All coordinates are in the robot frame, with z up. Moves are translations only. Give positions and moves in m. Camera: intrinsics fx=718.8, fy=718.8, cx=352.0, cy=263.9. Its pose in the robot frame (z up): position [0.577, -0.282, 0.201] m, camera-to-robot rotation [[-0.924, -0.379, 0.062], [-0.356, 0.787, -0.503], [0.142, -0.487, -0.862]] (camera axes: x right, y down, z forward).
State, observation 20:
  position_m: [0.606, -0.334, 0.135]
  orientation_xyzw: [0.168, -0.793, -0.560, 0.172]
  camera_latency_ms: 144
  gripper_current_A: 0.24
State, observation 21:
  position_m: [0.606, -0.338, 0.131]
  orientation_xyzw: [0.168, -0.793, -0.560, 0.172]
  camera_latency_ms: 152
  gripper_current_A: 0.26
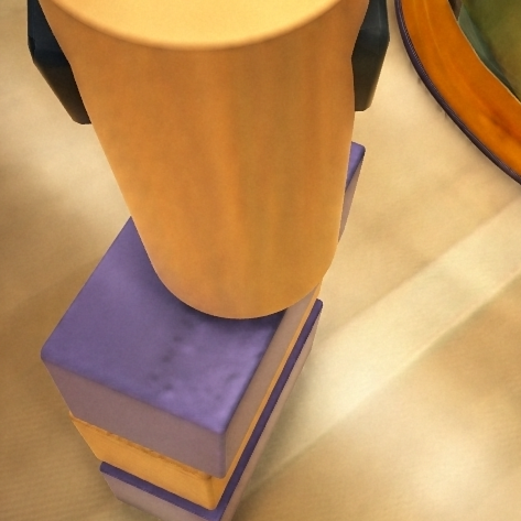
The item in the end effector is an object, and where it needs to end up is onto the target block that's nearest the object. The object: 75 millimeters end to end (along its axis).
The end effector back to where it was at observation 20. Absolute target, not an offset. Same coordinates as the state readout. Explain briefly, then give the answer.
Now at [0.606, -0.338, 0.131]
Move by [0.000, 0.004, 0.004]
x: 0.606 + 0.000 = 0.606
y: -0.338 + 0.004 = -0.334
z: 0.131 + 0.004 = 0.135
So: [0.606, -0.334, 0.135]
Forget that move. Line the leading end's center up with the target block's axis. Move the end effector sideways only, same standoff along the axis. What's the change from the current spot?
[0.006, -0.001, 0.000]
